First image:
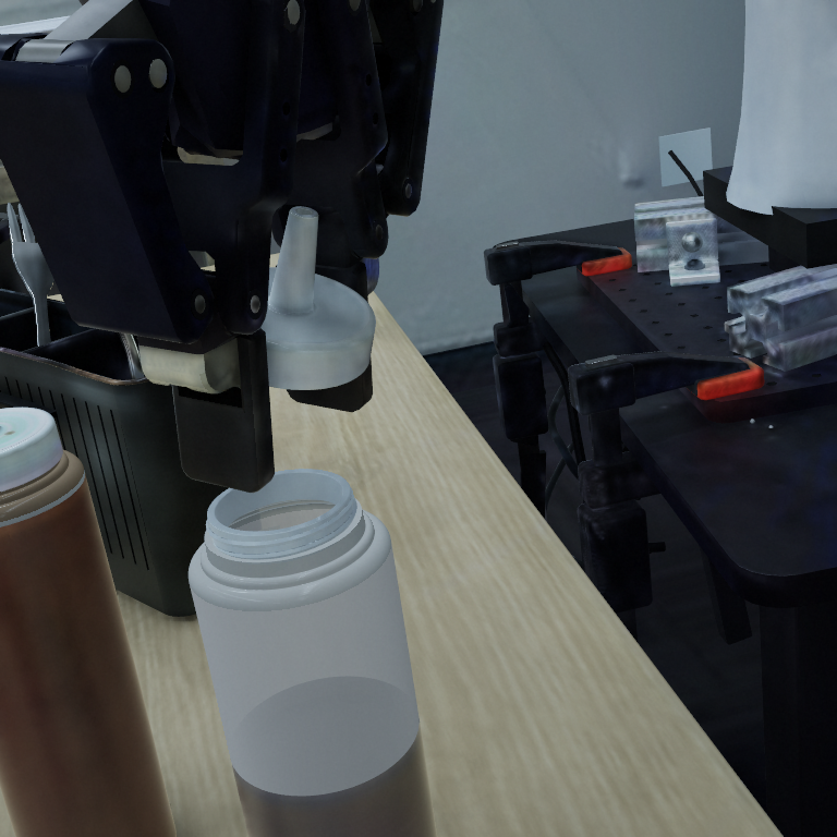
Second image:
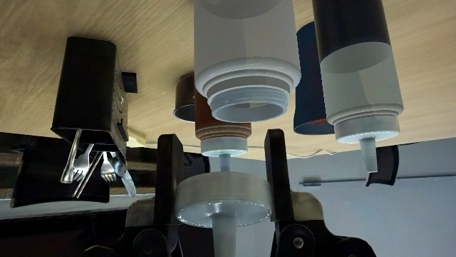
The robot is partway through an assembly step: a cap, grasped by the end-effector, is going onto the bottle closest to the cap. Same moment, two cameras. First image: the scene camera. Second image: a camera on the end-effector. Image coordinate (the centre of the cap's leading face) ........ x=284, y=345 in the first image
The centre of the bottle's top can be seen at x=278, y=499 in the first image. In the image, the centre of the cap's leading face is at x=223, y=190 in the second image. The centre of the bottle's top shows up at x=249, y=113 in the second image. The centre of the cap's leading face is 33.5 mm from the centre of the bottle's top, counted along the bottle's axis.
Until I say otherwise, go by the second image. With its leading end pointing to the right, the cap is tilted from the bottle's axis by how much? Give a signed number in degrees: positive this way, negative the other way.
0
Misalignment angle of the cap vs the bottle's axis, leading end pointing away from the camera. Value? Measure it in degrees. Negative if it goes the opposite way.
+20
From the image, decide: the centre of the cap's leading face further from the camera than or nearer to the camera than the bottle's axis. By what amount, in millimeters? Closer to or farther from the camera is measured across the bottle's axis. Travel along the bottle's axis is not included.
1 mm nearer
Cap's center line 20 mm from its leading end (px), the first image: x=296, y=267
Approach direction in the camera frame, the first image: [0.13, 0.92, 0.38]
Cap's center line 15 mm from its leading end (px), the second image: x=224, y=227
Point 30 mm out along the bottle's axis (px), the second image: x=253, y=181
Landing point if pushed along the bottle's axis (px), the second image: x=220, y=114
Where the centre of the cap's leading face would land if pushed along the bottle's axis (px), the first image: x=308, y=475
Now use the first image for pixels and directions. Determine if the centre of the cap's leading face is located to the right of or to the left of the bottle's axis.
Right
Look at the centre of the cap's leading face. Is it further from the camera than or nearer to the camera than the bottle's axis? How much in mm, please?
10 mm further
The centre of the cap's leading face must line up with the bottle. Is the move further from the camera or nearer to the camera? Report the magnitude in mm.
10 mm nearer
